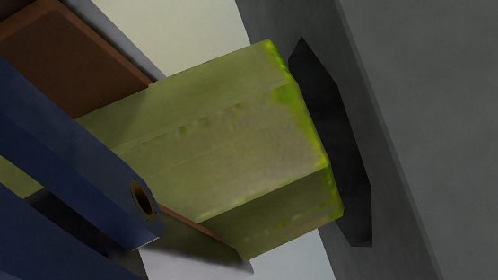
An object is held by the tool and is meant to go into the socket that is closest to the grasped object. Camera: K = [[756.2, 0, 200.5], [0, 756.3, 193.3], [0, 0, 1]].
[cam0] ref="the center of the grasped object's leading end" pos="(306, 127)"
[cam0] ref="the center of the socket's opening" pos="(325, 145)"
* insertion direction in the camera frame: [0.94, -0.32, 0.08]
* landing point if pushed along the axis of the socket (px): (321, 122)
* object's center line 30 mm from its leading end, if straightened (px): (166, 174)
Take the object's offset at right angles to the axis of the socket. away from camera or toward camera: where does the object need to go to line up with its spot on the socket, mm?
away from camera, 3 mm
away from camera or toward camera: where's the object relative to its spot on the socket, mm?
toward camera, 3 mm
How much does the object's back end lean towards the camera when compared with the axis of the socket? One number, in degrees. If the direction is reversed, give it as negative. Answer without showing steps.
-8
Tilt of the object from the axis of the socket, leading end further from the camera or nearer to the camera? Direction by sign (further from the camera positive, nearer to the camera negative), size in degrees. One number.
-8
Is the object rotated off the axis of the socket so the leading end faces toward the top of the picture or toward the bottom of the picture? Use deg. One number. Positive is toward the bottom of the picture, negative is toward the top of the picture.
-4
